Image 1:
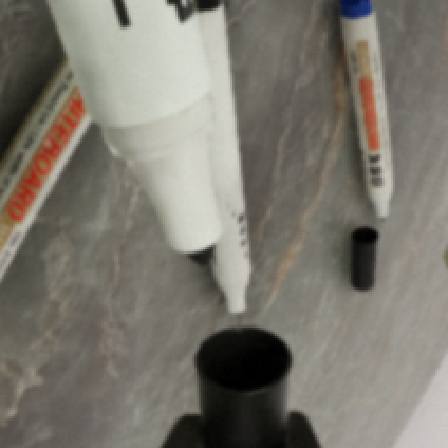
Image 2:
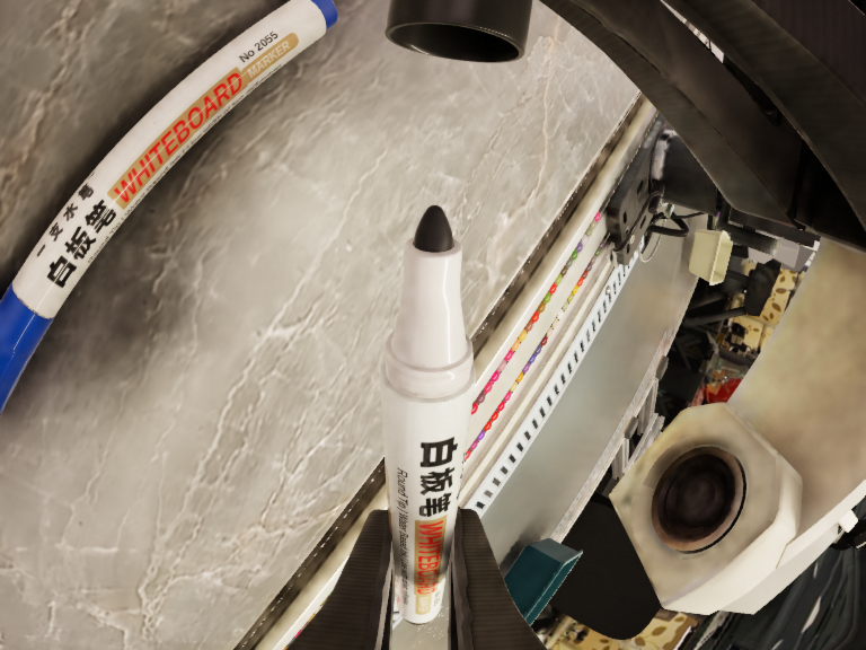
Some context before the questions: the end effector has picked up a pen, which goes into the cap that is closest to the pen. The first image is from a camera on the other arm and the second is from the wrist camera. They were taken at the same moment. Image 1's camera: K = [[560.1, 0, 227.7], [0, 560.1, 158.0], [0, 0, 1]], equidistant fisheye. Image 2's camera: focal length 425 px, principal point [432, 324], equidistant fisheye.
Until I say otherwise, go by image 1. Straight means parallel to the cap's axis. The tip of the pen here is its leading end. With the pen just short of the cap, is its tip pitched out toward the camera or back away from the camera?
Back away from the camera
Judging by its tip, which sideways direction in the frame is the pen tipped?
Right
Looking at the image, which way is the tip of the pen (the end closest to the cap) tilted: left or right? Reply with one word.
right
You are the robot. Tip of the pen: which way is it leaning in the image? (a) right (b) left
a
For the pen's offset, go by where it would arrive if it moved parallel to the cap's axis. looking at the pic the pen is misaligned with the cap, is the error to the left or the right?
to the left
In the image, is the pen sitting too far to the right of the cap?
No
